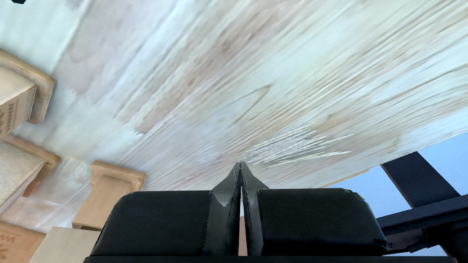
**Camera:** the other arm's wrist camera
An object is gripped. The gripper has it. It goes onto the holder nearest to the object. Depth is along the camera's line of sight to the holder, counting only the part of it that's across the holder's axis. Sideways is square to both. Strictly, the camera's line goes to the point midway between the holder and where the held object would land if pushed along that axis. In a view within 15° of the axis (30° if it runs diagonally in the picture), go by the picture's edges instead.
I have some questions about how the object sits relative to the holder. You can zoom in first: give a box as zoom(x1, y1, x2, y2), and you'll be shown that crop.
zoom(20, 163, 120, 263)
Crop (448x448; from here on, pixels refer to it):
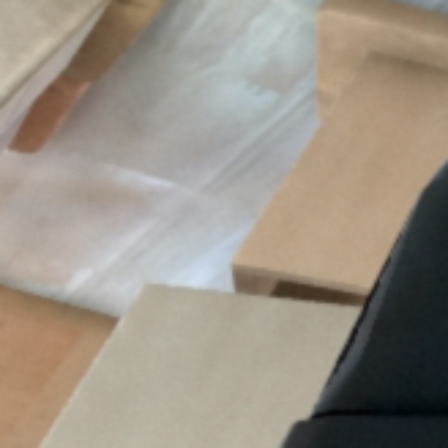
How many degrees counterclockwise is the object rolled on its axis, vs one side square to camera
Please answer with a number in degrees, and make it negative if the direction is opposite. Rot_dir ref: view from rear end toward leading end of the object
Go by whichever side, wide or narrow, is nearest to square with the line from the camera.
8.6
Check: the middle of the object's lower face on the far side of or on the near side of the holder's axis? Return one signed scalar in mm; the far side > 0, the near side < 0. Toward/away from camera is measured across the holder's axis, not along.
7.6
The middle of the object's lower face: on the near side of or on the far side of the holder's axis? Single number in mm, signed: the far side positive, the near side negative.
7.6
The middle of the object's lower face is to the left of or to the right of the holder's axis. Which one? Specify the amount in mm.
left, 4.4 mm
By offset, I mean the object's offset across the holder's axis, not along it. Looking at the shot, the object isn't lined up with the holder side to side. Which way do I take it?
Right
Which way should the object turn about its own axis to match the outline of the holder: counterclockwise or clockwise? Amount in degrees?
counterclockwise, 0.7 degrees
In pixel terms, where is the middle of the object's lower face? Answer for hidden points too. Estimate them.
[274, 334]
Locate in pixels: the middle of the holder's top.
[315, 305]
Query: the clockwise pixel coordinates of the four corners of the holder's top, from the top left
[226, 261], [400, 293], [392, 343], [235, 317]
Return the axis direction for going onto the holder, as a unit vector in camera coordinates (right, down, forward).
[0.01, -0.65, 0.76]
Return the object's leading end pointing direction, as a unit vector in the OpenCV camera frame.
[-0.06, -0.66, 0.75]
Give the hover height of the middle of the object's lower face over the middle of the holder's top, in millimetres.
4.5 mm
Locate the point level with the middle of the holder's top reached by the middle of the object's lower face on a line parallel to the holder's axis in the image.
[287, 312]
